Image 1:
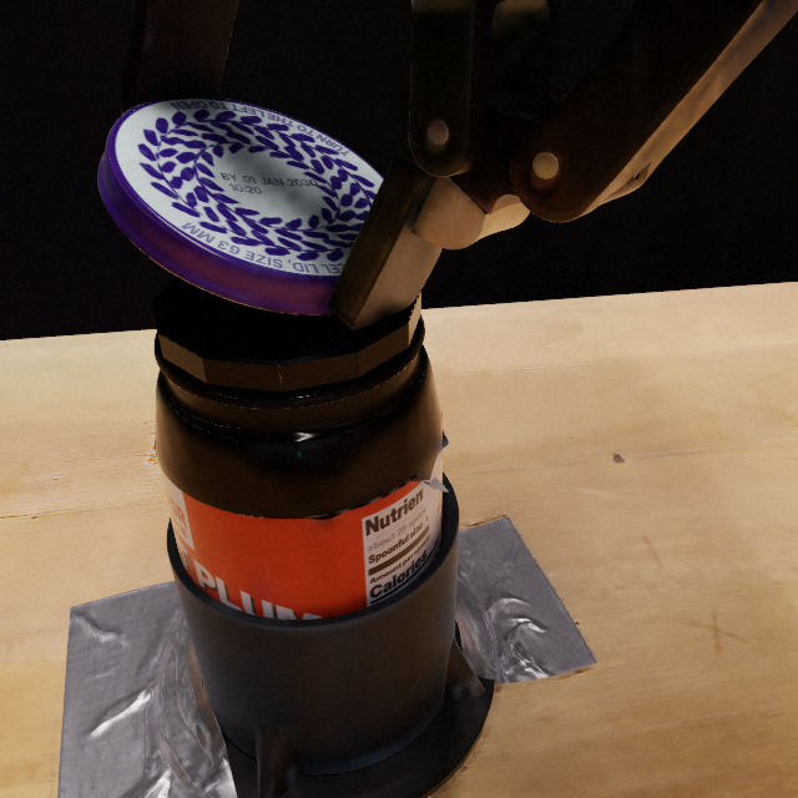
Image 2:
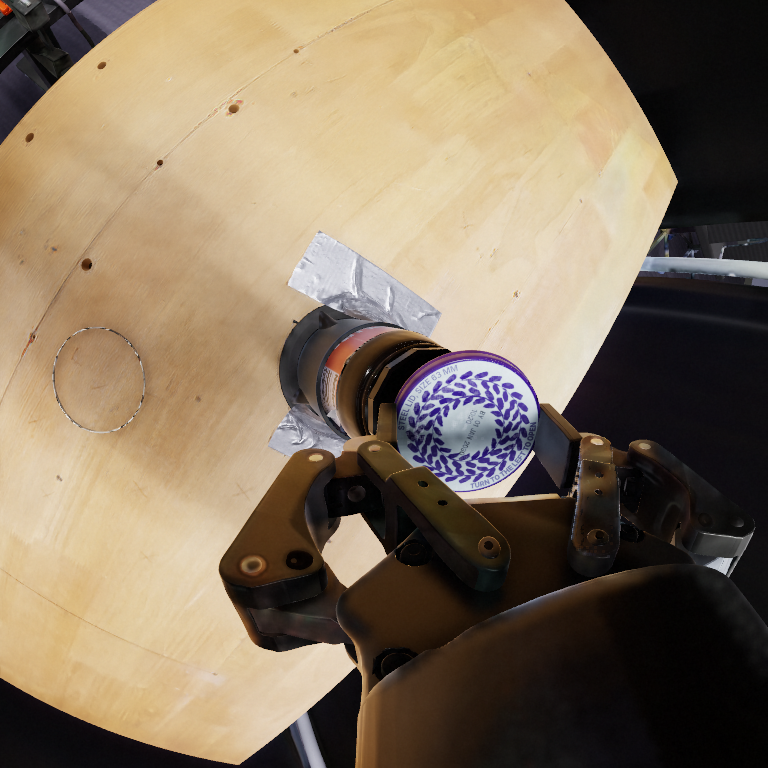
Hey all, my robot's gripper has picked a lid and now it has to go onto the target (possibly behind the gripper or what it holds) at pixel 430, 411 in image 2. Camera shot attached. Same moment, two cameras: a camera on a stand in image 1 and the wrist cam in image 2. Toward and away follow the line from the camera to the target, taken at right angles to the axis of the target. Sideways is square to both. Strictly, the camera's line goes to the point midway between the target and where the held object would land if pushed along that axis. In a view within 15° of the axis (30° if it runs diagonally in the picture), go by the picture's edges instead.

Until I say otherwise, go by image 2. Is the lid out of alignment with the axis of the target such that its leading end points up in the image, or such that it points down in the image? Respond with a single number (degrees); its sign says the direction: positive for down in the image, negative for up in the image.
-18.5
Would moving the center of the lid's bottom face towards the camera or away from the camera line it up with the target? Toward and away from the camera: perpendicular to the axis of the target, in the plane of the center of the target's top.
towards
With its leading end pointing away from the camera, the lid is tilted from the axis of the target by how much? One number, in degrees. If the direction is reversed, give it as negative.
+16.8
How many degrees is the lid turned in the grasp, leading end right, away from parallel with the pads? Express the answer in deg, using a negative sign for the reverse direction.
-0.1
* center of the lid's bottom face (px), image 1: [260, 211]
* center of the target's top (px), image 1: [287, 294]
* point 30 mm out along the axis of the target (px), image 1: [273, 160]
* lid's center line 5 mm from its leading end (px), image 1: [266, 192]
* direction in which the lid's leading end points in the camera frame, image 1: [-0.38, 0.66, 0.64]
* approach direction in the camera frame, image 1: [0.01, 0.82, 0.57]
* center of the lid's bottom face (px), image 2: [466, 422]
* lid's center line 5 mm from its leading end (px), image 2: [468, 427]
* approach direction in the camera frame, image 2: [-0.38, -0.19, 0.90]
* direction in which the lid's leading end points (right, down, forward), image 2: [0.02, -0.35, 0.94]
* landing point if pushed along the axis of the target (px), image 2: [446, 413]
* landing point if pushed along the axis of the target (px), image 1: [268, 280]
